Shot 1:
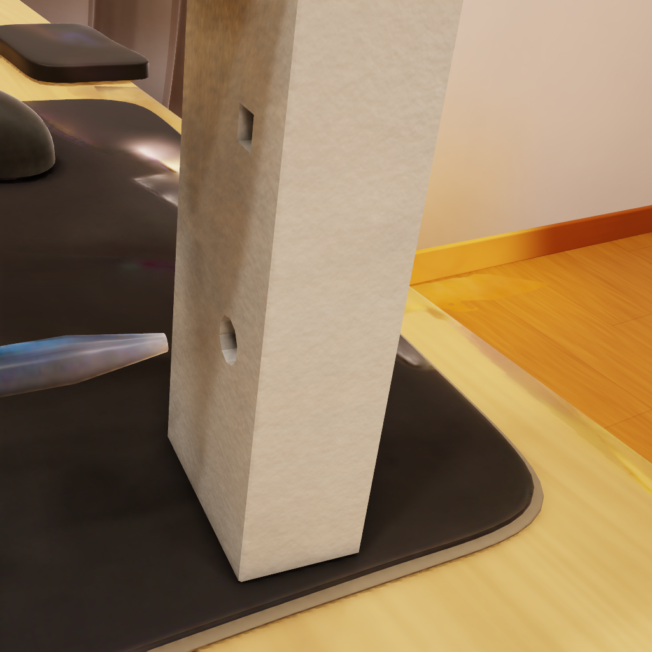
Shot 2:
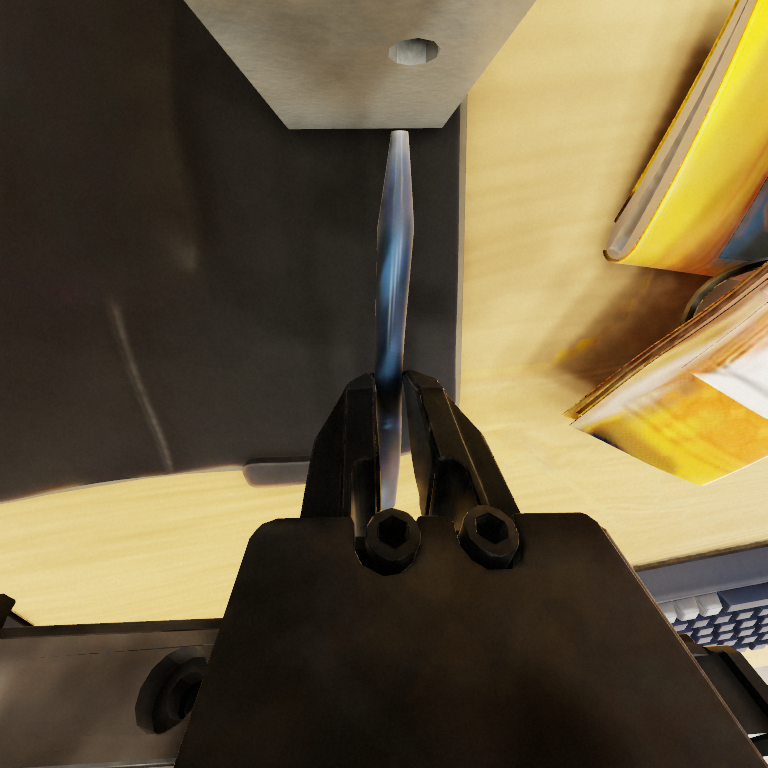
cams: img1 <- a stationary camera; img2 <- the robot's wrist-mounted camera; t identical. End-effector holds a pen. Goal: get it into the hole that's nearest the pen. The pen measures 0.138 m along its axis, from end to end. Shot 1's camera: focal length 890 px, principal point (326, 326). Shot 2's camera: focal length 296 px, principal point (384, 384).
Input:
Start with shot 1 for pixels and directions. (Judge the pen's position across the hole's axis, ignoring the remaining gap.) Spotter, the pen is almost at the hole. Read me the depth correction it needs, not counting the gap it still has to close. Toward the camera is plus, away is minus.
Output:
+2.6 mm
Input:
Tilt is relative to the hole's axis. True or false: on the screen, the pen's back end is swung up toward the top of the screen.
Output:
False
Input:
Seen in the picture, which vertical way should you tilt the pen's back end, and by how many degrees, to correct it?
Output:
Up, 3.7°
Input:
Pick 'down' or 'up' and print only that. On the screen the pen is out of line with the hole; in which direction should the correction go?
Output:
down
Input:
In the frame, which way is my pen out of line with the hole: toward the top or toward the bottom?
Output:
top
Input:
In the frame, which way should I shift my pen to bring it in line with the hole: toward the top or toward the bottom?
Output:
bottom
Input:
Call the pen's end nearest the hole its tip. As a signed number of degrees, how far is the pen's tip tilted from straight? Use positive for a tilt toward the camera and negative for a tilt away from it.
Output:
+4.0°
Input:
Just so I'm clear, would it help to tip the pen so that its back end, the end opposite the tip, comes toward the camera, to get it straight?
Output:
Yes
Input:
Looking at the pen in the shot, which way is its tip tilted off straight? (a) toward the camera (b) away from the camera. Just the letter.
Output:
a
